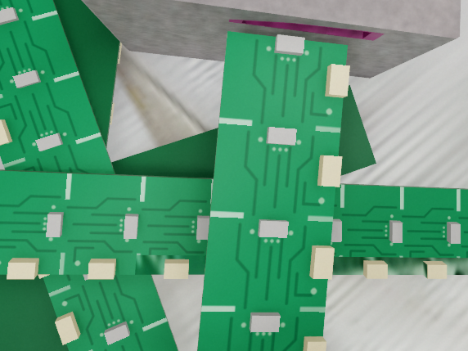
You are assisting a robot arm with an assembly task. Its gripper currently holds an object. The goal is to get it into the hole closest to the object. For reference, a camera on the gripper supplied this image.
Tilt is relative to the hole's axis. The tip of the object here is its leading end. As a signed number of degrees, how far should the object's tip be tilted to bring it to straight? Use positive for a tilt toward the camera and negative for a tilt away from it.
-4°

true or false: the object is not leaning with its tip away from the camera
true
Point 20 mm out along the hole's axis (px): (300, 107)
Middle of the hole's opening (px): (306, 27)

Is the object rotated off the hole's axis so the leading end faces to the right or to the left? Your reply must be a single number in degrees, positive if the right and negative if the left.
1
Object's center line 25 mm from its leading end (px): (280, 137)
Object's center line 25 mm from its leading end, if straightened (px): (281, 137)
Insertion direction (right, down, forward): [0.08, -0.99, 0.10]
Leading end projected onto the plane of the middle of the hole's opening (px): (290, 26)
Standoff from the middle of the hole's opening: 3 mm
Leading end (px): (289, 37)
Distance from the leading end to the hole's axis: 4 mm
